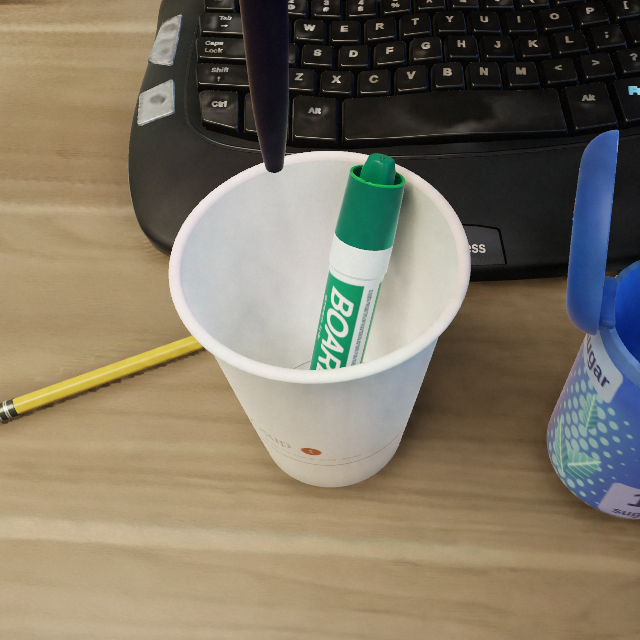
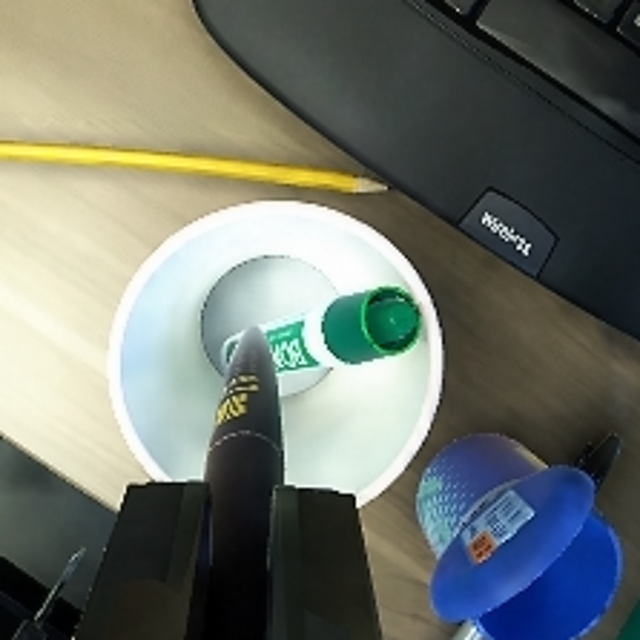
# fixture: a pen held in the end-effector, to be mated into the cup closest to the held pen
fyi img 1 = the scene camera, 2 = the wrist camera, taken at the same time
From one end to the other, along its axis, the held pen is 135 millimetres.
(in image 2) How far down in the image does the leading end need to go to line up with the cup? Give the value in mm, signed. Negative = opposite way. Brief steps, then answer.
Leading end at (253, 337), cup at (276, 371)
Gap along the axis ≈ 26.7 mm
Pushed straight in, it lands at (255, 324)
Its miss has a component of 46.0 px up in the image
Scale that way ≈ 3.82 px/mm
Offset = 46.0 / 3.82 = 12.0 mm
=> 12.0
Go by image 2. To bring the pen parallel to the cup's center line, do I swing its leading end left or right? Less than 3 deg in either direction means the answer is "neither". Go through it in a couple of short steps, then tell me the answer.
Leading end at (253, 337)
50 mm back along its center line: (248, 415)
If it were straight, that would be at (248, 374)
The difference has a component of 1.2 px right
At about 6.3 px/mm, that's 1.2 / 6.3 = 0.2 mm
Its rear end leans asin(0.2 / 50) = 0° that way
=> neither
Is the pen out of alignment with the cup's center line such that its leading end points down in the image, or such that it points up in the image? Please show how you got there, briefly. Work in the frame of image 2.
Leading end at (253, 337)
50 mm back along its center line: (248, 415)
If it were straight, that would be at (248, 374)
The difference has a component of 40.9 px down in the image
At about 6.19 px/mm, that's 40.9 / 6.19 = 6.6 mm
Its rear end leans asin(6.6 / 50) = 8° that way, so its leading end points up in the image
=> up
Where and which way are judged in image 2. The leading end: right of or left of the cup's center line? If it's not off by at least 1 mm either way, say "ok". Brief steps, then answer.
Leading end at (253, 337), cup at (276, 371)
Gap along the axis ≈ 26.7 mm
Pushed straight in, it lands at (255, 324)
Its miss has a component of 21.5 px left
Scale that way ≈ 3.85 px/mm
Offset = 21.5 / 3.85 = 5.6 mm
=> left
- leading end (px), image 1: (274, 165)
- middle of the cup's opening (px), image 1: (318, 251)
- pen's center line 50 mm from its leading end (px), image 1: (264, 5)
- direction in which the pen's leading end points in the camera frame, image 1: [-0.01, 0.50, 0.87]
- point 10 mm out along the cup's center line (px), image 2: (277, 377)
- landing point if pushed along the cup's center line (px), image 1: (283, 233)
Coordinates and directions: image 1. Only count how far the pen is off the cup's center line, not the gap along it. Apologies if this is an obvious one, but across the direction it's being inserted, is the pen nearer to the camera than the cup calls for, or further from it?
further
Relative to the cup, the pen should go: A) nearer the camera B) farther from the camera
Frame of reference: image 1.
A
